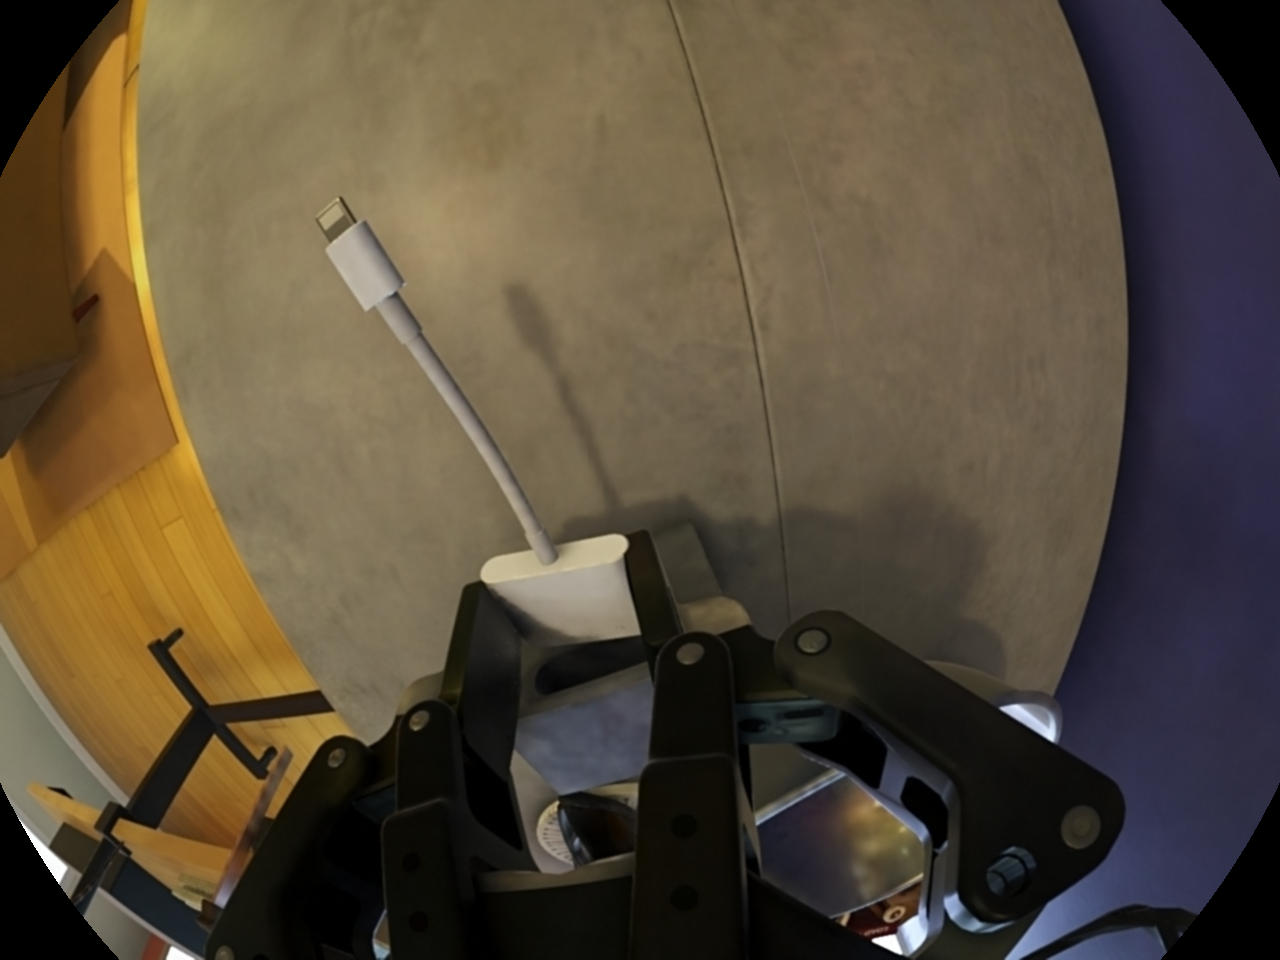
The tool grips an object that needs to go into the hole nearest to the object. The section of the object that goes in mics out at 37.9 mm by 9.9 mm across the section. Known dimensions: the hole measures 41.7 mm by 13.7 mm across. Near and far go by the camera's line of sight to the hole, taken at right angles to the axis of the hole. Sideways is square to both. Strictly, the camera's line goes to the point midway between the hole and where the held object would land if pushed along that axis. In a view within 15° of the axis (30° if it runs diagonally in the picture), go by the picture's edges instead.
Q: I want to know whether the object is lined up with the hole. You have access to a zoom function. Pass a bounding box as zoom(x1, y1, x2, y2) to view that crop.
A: zoom(240, 100, 970, 830)
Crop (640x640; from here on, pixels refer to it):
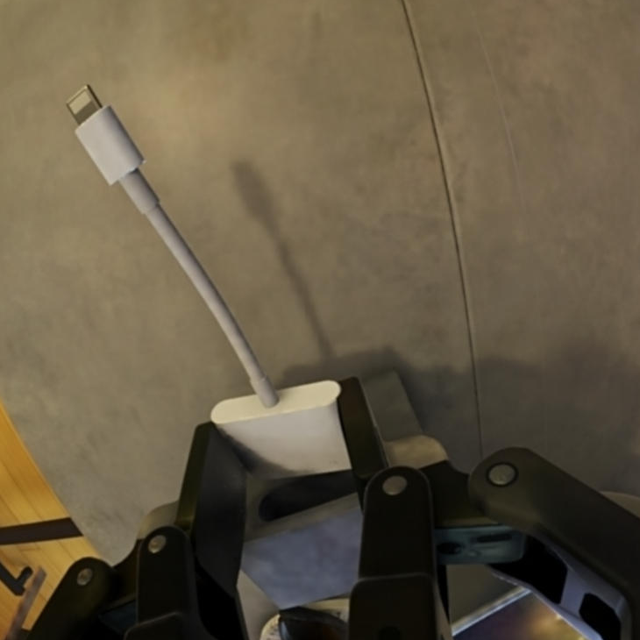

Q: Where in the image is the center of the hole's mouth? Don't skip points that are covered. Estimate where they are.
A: (320, 489)

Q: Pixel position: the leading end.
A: (306, 465)

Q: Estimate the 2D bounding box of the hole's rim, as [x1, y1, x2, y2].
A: [258, 455, 386, 521]

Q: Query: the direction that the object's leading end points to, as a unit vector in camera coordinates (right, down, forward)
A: [0.28, 0.78, 0.57]

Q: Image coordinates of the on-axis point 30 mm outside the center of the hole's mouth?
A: (271, 410)

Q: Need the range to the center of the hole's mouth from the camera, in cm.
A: 12.8 cm

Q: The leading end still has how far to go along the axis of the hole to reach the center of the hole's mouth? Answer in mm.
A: 4.9 mm

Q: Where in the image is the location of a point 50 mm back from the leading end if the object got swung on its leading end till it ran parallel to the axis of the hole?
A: (222, 322)

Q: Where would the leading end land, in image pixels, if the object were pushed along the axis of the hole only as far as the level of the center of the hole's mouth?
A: (313, 476)

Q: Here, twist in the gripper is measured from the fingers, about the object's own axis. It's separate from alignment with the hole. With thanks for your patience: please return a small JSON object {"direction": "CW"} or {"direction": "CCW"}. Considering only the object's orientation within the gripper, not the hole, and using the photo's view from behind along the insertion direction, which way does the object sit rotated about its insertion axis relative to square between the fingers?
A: {"direction": "CW"}

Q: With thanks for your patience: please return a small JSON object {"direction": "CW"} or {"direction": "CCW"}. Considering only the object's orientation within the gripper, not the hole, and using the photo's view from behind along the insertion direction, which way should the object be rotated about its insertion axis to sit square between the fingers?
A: {"direction": "CCW"}

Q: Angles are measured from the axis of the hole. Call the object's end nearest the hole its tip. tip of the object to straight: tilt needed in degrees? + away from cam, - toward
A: -15°

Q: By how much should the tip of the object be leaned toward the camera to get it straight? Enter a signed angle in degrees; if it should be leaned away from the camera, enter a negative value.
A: 15°

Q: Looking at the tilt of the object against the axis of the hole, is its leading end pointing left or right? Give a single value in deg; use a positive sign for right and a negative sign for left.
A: 0

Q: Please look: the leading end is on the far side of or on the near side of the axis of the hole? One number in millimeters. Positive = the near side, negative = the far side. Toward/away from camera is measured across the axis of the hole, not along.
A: -7.4

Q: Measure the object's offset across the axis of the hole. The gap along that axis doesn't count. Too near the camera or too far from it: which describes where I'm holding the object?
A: Too far from it.

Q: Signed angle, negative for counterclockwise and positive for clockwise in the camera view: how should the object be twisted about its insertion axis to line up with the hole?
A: -11°

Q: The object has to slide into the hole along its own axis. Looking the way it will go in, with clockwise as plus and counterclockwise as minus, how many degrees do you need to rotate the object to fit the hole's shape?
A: -11°
